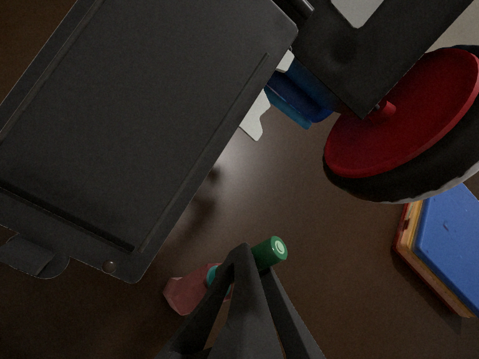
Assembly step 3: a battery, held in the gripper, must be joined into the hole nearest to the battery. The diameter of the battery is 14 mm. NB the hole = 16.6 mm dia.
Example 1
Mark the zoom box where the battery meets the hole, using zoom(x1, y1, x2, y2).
zoom(190, 220, 290, 320)
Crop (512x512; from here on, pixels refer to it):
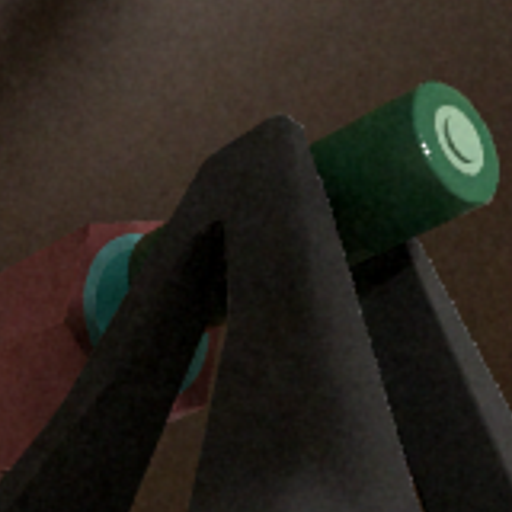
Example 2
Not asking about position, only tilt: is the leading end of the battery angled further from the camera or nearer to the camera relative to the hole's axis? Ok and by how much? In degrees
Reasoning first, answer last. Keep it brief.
Leading end at [167, 286]
50 mm back along its center line: [464, 137]
If it were straight, that would be at [462, 142]
The difference has a component of 3.6 px further from the camera
At about 4.96 px/mm, that's 3.6 / 4.96 = 0.7 mm
Its tail end leans asin(0.7 / 50) = 1° that way, so its leading end points nearer to the camera
=> Nearer, 1 degree
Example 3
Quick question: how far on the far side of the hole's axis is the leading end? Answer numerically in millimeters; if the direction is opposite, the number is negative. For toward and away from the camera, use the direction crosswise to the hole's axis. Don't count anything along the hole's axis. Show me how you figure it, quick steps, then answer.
Leading end at [167, 286], hole at [148, 313]
Gap along the axis ≈ 2.1 mm
Pushed straight in, it lands at [157, 291]
Its miss has a component of 16.3 px further from the camera
Scale that way ≈ 5.9 px/mm
Offset = 16.3 / 5.9 = 2.8 mm
=> 2.8
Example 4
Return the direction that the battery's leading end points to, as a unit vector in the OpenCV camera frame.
[-0.68, 0.53, 0.51]
